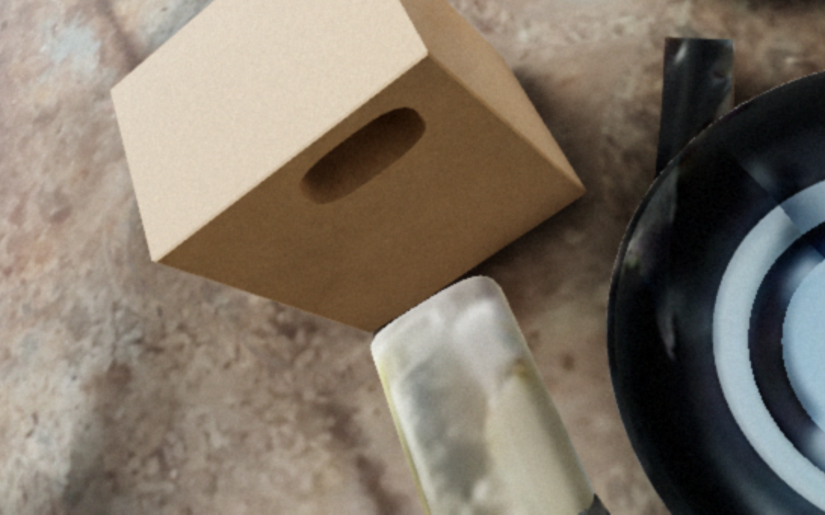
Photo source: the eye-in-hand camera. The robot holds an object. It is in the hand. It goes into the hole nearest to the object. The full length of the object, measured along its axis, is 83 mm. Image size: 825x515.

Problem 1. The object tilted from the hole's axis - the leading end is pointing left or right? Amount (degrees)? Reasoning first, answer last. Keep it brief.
Leading end at [432, 313]
30 mm back along its center line: [502, 487]
If it were straight, that would be at [511, 490]
The difference has a component of 7.5 px left
At about 6.97 px/mm, that's 7.5 / 6.97 = 1.1 mm
Its tail end leans asin(1.1 / 30) = 2° that way, so its leading end points right
Final answer: right, 2°
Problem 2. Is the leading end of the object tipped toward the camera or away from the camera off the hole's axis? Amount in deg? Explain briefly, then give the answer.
Leading end at [432, 313]
30 mm back along its center line: [502, 487]
If it were straight, that would be at [511, 490]
The difference has a component of 4.7 px toward the camera
At about 1.55 px/mm, that's 4.7 / 1.55 = 3.0 mm
Its tail end leans asin(3.0 / 30) = 6° that way, so its leading end points away from the camera
Final answer: away, 6°
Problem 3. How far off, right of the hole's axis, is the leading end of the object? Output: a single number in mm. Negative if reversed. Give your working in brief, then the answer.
Leading end at [432, 313], hole at [362, 157]
Gap along the axis ≈ 33.8 mm
Pushed straight in, it lands at [362, 158]
Its miss has a component of 0.0 px right
Scale that way ≈ 5.36 px/mm
Offset = 0.0 / 5.36 = 0.0 mm
Final answer: 0.0
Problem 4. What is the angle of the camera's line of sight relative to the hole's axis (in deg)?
56°
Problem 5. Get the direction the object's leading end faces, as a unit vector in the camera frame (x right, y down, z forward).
[-0.29, -0.71, 0.65]
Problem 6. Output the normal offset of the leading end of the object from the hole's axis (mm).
0.4 mm
